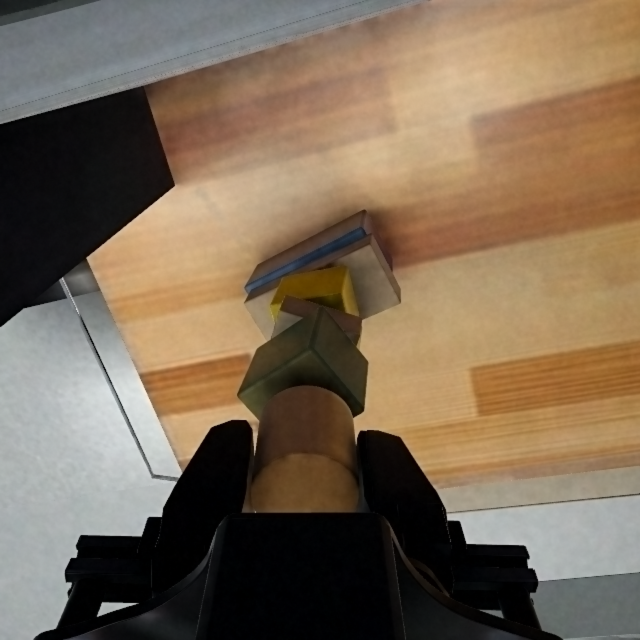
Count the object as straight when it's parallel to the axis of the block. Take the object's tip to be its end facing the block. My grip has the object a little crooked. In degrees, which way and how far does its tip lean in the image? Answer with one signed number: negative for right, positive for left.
7.0°

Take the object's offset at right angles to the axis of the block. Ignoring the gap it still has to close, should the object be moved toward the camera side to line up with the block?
Yes

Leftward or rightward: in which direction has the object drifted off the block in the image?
Rightward
